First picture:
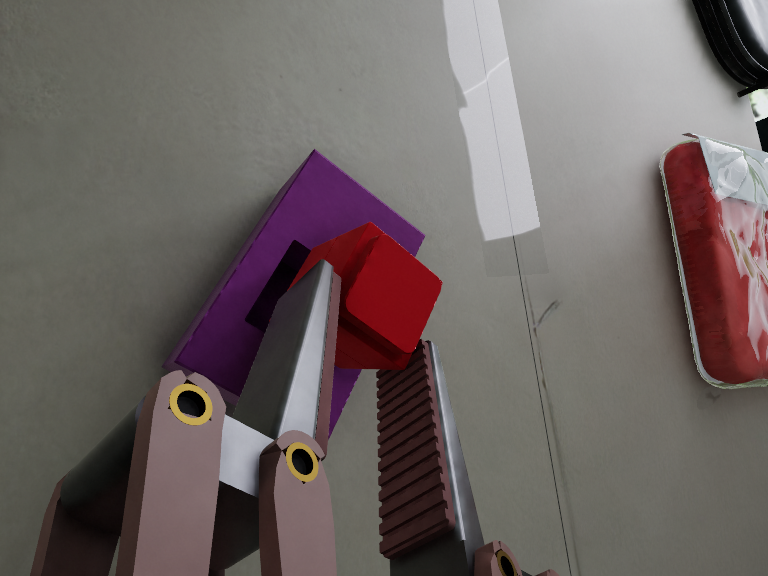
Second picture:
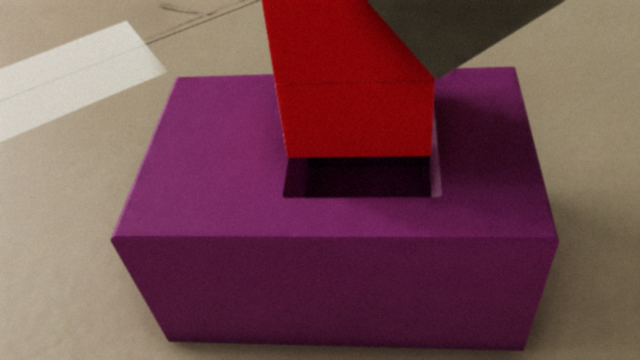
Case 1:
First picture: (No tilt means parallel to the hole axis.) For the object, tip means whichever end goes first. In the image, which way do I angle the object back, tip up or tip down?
Tip down

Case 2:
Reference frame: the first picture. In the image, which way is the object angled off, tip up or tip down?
Tip up

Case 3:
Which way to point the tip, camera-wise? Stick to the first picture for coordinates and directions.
Away from the camera.

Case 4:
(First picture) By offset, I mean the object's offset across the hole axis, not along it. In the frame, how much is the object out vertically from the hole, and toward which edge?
3 mm, toward the bottom edge

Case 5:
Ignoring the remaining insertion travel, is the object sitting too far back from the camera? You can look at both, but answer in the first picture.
Yes.
